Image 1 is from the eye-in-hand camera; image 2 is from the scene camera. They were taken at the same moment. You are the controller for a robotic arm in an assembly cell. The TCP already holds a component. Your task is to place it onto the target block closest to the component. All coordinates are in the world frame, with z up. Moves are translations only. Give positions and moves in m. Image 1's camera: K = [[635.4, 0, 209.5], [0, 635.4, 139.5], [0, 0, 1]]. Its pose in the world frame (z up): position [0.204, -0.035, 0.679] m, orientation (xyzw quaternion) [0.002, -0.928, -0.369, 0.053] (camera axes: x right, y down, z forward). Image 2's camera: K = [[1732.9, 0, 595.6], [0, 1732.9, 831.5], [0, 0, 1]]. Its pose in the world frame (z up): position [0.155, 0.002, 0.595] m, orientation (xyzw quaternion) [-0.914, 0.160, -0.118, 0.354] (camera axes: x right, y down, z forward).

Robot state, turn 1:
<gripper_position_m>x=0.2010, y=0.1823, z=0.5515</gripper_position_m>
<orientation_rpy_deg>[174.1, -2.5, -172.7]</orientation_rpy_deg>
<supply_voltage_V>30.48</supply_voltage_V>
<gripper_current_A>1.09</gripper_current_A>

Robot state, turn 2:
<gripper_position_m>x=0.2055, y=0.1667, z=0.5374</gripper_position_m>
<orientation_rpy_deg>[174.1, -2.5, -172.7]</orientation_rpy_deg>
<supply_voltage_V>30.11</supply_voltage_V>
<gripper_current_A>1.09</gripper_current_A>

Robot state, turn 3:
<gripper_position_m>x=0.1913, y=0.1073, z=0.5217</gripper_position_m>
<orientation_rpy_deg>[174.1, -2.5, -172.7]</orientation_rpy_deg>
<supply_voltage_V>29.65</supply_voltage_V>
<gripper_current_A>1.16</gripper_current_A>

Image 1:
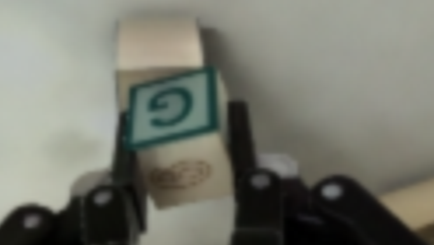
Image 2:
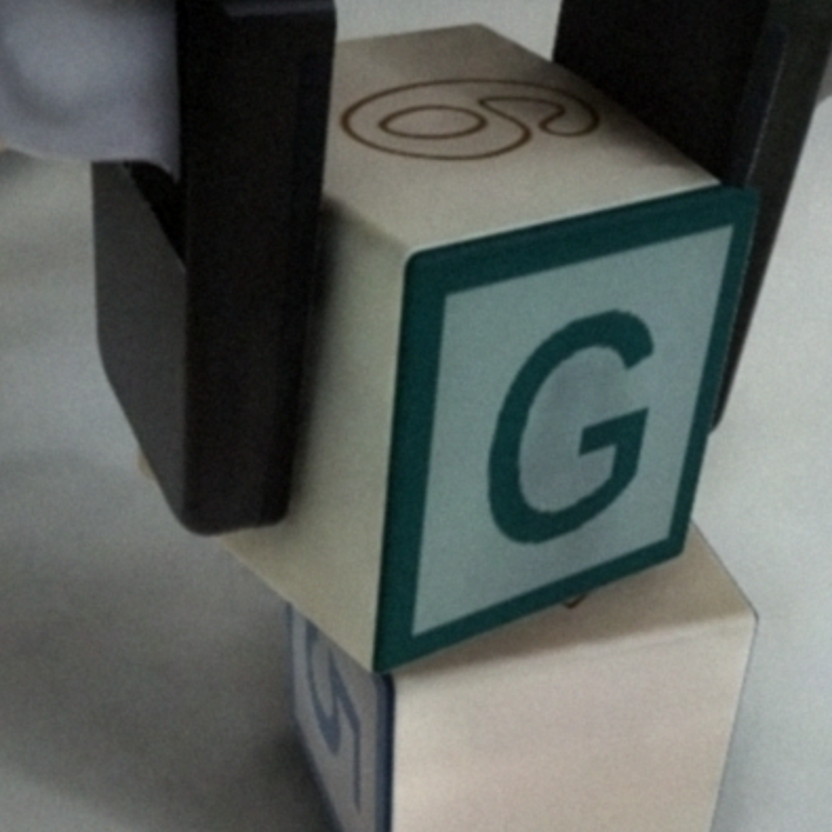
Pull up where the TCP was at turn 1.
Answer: x=0.2010, y=0.1823, z=0.5515

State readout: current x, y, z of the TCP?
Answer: x=0.1913, y=0.1073, z=0.5217
